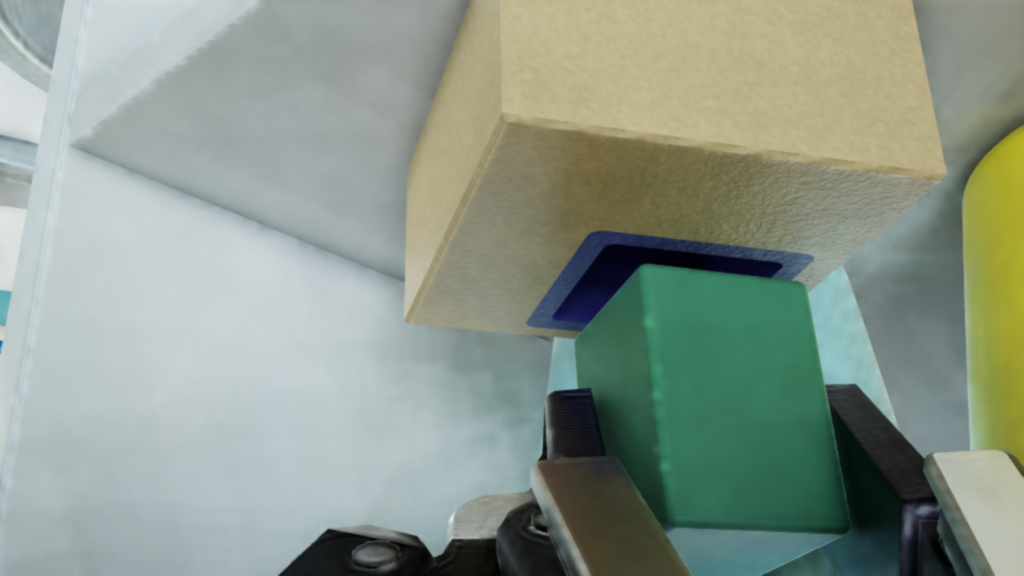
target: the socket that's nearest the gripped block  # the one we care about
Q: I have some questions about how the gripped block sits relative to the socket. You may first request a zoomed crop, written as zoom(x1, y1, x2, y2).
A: zoom(340, 26, 890, 576)
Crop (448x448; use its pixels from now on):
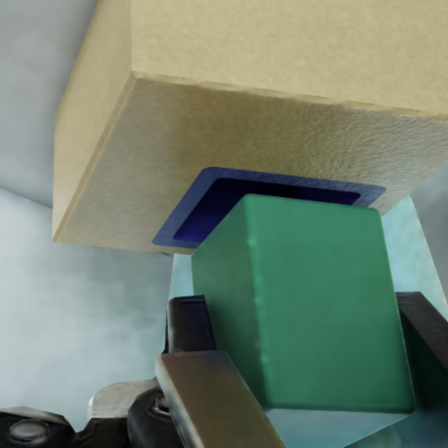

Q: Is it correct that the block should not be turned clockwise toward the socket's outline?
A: Yes

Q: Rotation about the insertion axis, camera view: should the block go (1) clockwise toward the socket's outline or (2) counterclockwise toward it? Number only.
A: 2

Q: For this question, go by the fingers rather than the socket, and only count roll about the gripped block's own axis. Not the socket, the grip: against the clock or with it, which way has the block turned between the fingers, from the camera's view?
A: with

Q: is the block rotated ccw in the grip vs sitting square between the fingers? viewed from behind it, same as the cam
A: no

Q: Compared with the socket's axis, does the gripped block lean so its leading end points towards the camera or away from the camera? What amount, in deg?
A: away, 2°

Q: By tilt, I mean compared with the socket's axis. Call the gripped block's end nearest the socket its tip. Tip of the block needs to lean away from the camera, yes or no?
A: No

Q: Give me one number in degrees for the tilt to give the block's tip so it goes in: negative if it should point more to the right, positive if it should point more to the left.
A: -2°
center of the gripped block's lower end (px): x=281, y=231
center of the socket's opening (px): x=262, y=217
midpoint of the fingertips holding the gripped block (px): x=290, y=327
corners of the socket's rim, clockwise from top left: x=217, y=176, x=363, y=193, x=300, y=251, x=170, y=239
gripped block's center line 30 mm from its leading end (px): x=302, y=395
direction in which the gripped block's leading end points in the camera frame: [-0.05, -0.89, 0.45]
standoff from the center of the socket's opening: 0.31 cm
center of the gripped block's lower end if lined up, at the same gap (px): x=263, y=233
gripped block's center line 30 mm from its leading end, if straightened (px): x=295, y=396
